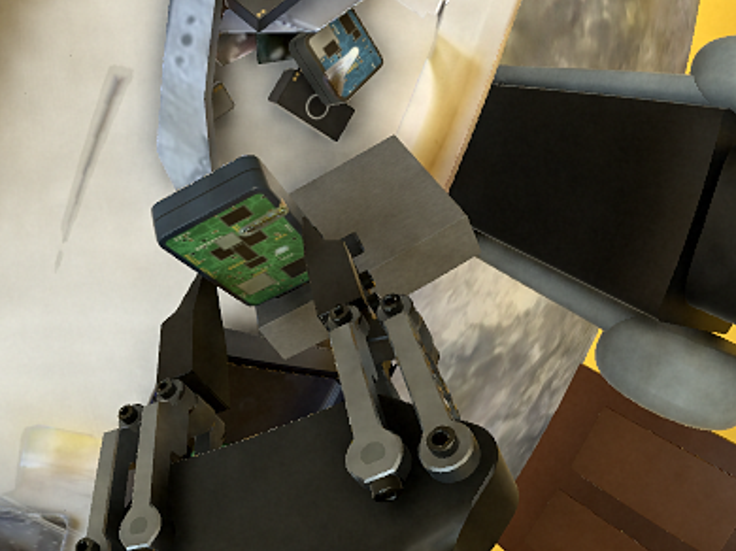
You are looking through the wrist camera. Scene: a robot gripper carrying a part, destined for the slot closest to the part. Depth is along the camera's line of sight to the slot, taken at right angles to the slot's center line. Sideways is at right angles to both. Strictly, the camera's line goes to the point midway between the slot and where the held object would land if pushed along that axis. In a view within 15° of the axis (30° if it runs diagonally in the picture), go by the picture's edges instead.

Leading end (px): (288, 274)
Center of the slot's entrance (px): (316, 264)
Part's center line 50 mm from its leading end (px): (233, 225)
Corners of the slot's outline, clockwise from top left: (270, 276), (355, 230), (365, 251), (275, 299)
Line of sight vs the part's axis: 30°
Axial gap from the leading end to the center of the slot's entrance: 4.0 mm
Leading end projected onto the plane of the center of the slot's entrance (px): (293, 281)
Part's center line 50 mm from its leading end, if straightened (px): (224, 182)
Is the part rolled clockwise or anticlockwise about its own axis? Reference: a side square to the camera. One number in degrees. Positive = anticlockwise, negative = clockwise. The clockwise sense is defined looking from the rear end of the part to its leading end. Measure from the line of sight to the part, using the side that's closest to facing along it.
-25
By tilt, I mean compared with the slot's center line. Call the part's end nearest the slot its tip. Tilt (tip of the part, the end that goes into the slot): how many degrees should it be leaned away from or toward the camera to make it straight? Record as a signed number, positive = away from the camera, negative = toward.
-26°
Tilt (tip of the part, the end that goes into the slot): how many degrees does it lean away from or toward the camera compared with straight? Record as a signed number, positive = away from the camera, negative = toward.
26°
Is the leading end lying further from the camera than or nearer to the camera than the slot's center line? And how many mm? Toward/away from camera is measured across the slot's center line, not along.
Nearer, 0.4 mm
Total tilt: 26°
